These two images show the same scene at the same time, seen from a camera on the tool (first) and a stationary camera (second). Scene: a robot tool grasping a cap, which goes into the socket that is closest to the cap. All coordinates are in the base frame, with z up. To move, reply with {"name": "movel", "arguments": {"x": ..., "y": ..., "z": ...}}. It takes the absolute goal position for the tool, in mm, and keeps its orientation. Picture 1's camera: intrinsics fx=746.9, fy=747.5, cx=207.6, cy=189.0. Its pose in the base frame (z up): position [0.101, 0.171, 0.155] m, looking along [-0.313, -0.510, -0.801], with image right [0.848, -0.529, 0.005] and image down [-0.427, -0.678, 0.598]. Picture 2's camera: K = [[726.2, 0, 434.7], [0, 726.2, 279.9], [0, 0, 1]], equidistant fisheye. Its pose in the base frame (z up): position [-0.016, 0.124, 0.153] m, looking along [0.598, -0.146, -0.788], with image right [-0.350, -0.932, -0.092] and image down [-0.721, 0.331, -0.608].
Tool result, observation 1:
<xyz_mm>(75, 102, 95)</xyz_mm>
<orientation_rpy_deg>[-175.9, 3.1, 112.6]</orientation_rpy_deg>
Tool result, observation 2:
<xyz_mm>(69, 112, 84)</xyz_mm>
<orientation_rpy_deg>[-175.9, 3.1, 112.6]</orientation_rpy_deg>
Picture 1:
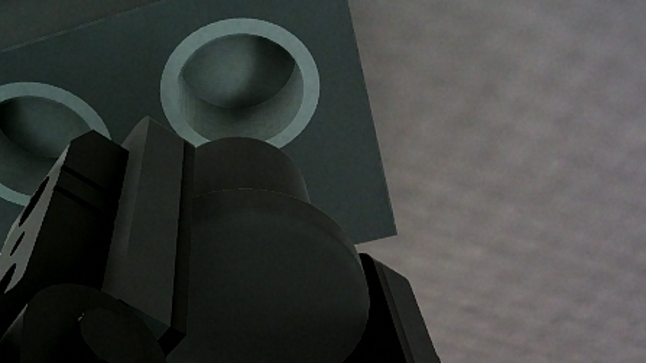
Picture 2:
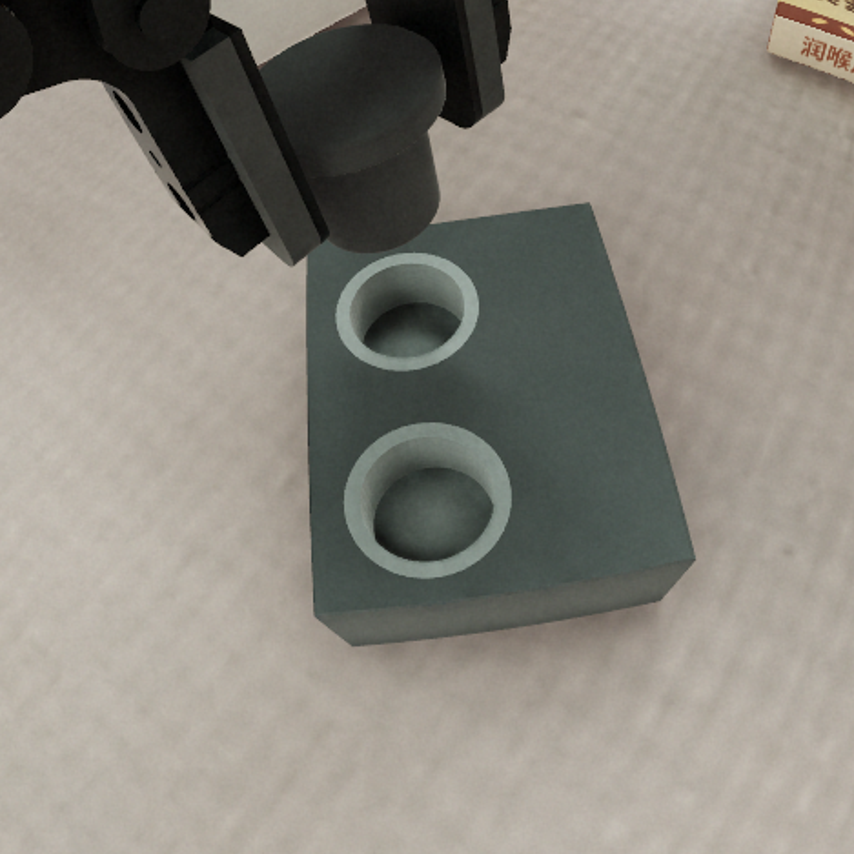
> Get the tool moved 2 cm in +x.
{"name": "movel", "arguments": {"x": 89, "y": 112, "z": 84}}
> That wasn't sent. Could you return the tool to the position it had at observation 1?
{"name": "movel", "arguments": {"x": 75, "y": 102, "z": 95}}
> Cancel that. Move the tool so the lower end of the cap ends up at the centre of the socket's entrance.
{"name": "movel", "arguments": {"x": 71, "y": 111, "z": 52}}
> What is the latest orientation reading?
[-175.9, 3.1, 112.6]
